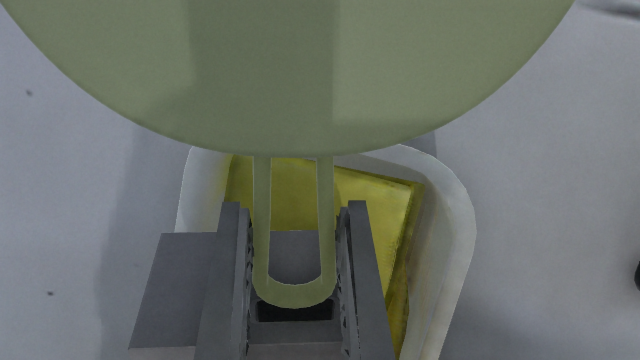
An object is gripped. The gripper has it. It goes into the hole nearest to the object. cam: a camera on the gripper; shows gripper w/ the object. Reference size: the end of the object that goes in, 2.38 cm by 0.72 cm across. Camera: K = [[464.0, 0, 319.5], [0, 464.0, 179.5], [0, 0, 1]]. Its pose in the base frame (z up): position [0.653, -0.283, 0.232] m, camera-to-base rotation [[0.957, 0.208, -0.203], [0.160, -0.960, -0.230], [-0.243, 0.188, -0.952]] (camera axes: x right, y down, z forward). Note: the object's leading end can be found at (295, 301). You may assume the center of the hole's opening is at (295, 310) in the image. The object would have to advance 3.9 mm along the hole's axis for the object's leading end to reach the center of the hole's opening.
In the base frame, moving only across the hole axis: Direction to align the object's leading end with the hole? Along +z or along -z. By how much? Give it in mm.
0.2 mm +z

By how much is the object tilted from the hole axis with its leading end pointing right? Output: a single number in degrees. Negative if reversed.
1

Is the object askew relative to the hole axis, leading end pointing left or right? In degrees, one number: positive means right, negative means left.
1

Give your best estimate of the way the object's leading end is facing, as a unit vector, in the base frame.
[0.03, -0.92, -0.38]

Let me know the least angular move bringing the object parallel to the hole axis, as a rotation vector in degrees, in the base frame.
[4, 1, -2]

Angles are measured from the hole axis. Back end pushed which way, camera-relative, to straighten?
Toward the camera.

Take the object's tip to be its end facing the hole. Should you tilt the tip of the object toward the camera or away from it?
away

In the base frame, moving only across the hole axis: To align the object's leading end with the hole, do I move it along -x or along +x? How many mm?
0.2 mm +x

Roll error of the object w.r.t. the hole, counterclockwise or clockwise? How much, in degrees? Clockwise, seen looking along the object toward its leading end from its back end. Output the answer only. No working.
1 deg clockwise

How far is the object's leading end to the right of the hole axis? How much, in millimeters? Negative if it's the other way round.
-0.1

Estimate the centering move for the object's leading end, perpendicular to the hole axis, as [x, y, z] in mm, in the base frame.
[0.2, -0.1, 0.2]

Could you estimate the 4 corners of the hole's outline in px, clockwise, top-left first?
(255, 300), (334, 298), (336, 320), (254, 322)

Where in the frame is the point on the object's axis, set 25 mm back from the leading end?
(294, 238)

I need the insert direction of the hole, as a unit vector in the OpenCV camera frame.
[-0.04, 0.78, 0.63]

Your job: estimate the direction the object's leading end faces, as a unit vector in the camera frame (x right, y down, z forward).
[-0.02, 0.82, 0.57]

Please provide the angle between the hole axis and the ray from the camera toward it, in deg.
36

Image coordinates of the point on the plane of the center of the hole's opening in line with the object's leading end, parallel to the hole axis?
(295, 309)

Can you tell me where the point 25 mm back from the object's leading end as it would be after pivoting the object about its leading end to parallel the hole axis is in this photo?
(295, 243)
